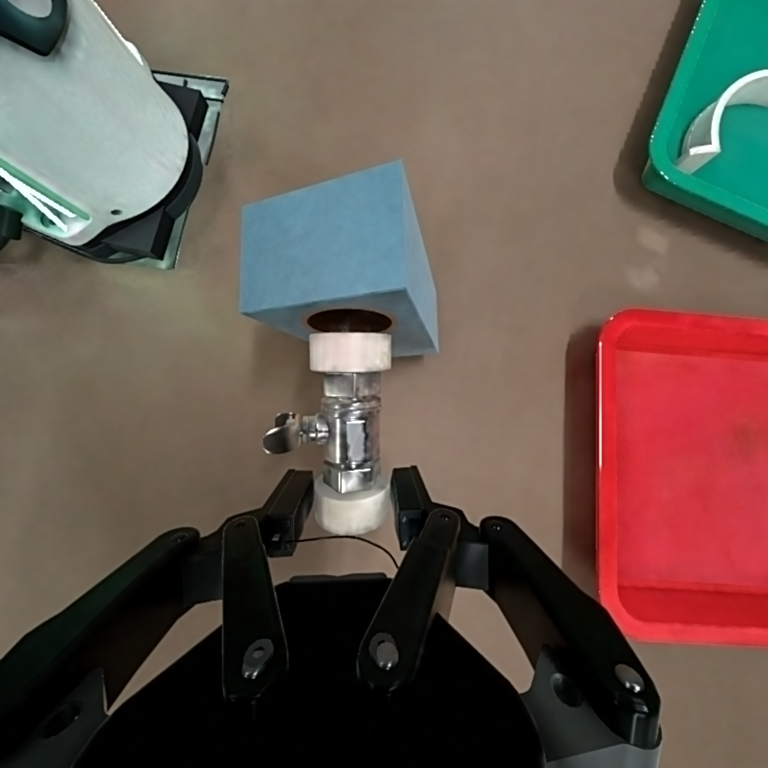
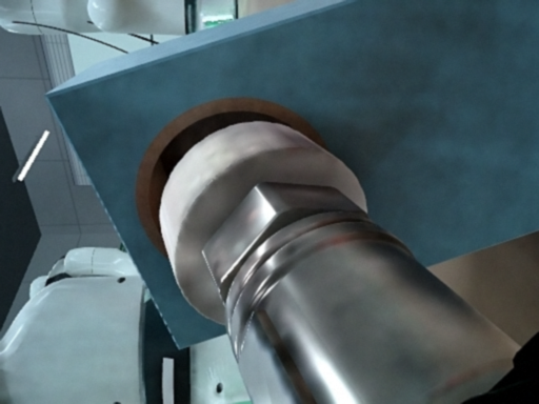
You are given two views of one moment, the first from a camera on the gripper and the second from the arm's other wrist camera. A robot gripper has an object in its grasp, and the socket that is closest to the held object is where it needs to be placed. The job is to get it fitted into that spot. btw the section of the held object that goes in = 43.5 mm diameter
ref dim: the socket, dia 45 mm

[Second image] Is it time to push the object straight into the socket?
Not yet. Swing the object's rear end 12 degrees left and 4 degrees towards the camera, pivoting on its leading end. Move the object 1.9 mm left. Then slide it straight in.
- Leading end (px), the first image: [350, 335]
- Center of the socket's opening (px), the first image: [350, 324]
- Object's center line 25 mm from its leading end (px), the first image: [351, 380]
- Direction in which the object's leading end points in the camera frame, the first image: [0.00, -0.99, -0.12]
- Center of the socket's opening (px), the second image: [239, 198]
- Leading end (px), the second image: [250, 207]
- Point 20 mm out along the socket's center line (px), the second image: [249, 237]
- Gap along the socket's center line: 5.6 mm
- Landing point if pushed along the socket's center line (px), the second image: [247, 198]
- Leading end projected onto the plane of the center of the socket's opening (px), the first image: [350, 325]
